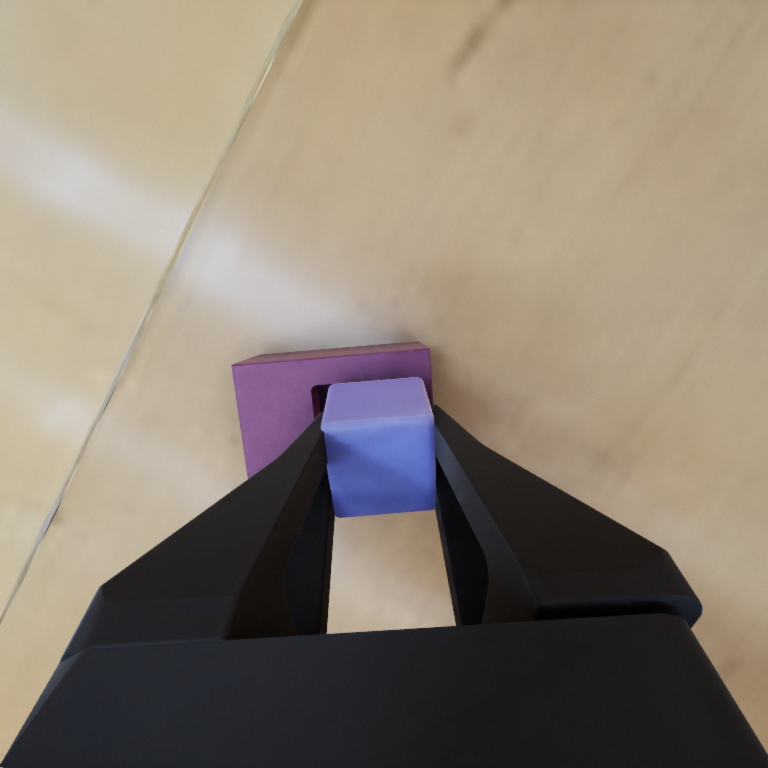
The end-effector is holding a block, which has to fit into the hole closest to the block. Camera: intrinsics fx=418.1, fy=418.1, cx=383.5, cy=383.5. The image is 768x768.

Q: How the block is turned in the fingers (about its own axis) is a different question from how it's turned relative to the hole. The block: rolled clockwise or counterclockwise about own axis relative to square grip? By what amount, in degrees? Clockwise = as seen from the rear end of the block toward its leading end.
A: Counterclockwise, 1°

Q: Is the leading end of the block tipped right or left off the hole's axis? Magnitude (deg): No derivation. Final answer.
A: Left, 1°

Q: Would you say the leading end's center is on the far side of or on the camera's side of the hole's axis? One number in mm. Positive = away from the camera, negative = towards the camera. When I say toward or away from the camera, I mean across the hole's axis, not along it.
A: -5

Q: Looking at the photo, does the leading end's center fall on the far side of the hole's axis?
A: No

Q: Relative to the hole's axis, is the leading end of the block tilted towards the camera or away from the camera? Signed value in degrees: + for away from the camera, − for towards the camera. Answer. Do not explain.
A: -15

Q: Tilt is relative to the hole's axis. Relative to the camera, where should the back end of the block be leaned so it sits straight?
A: Toward the camera
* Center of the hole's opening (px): (363, 431)
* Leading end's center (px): (379, 422)
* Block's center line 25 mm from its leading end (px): (381, 469)
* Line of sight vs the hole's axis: 16°
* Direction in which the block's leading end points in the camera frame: [-0.03, -0.41, 0.91]
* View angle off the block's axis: 30°
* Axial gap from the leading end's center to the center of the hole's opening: 6 mm
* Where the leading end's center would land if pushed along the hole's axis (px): (379, 417)
